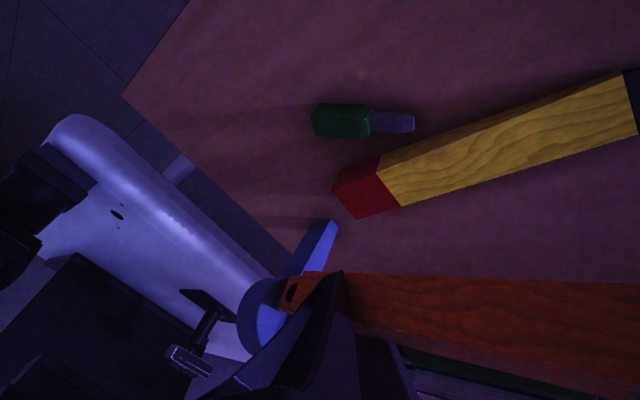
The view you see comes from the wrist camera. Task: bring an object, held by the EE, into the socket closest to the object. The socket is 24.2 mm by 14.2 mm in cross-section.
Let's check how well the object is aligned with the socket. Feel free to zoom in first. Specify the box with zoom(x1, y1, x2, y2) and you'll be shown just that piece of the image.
zoom(190, 200, 380, 390)
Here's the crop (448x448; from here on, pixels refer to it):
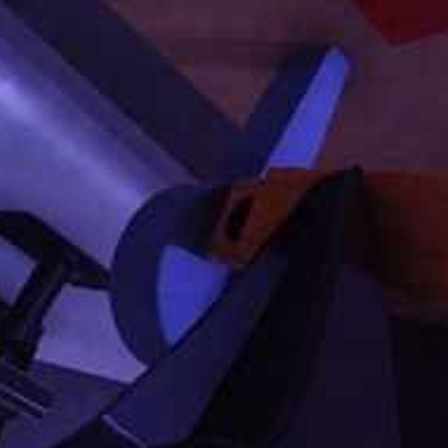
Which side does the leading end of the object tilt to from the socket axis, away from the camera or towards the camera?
Away
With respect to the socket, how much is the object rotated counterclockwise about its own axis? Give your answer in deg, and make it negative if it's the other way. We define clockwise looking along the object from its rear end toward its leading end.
9
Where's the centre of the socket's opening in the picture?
[239, 280]
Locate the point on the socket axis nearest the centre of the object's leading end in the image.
[250, 280]
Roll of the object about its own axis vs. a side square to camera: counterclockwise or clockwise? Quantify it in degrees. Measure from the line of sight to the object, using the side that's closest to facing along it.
Clockwise, 16 degrees
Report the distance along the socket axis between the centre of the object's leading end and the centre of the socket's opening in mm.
4 mm
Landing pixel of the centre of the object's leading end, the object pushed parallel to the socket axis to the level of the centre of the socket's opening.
[223, 223]
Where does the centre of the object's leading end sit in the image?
[233, 223]
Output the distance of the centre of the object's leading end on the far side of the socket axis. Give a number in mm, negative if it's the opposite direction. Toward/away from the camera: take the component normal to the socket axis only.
-6
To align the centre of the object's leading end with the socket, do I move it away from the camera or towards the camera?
Away
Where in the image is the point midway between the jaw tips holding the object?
[385, 224]
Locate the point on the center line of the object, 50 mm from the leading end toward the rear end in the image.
[365, 243]
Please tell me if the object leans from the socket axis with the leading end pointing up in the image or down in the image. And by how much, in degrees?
Up, 5 degrees
